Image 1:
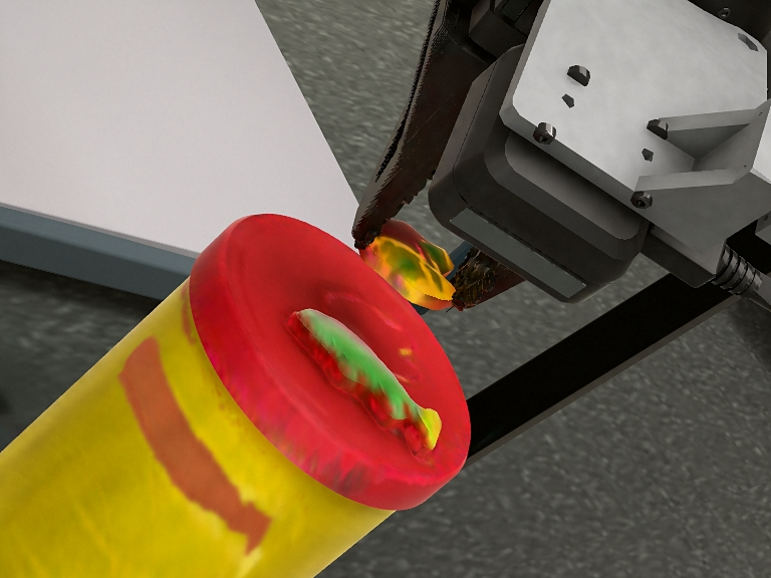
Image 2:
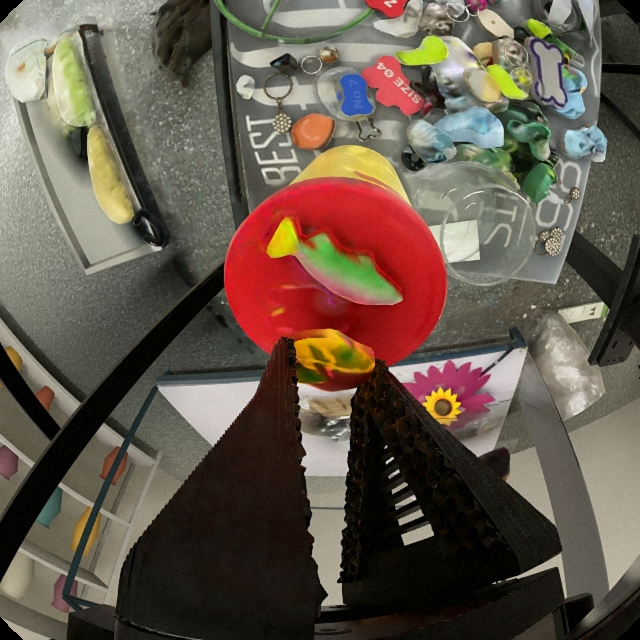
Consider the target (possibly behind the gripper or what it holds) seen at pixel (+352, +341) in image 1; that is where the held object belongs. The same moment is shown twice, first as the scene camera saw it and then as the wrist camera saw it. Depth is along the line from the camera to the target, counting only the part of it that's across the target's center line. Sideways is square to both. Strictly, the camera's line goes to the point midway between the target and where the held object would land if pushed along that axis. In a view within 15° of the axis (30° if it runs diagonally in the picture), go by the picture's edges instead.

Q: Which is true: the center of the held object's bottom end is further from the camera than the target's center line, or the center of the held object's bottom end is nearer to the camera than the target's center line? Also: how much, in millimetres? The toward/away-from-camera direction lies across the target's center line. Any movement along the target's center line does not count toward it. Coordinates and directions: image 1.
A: Further, 5.7 mm
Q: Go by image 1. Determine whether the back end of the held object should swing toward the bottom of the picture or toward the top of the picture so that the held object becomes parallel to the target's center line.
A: Down
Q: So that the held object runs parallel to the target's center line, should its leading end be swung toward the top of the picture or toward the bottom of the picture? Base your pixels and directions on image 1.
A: Up
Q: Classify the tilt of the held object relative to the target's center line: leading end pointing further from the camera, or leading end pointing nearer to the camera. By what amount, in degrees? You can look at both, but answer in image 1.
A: Further, 3 degrees
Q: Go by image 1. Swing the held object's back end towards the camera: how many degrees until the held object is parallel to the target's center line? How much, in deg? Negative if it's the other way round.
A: -3
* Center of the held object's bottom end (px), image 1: [403, 268]
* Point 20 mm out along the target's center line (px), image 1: [404, 294]
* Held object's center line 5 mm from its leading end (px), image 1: [416, 256]
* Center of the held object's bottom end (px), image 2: [326, 357]
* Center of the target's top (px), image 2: [332, 300]
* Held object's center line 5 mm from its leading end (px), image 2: [326, 368]
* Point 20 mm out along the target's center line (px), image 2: [327, 336]
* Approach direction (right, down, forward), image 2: [0.12, -0.62, 0.77]
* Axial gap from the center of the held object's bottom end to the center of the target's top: 22.3 mm
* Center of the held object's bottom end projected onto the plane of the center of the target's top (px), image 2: [332, 316]
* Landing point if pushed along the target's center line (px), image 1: [346, 320]
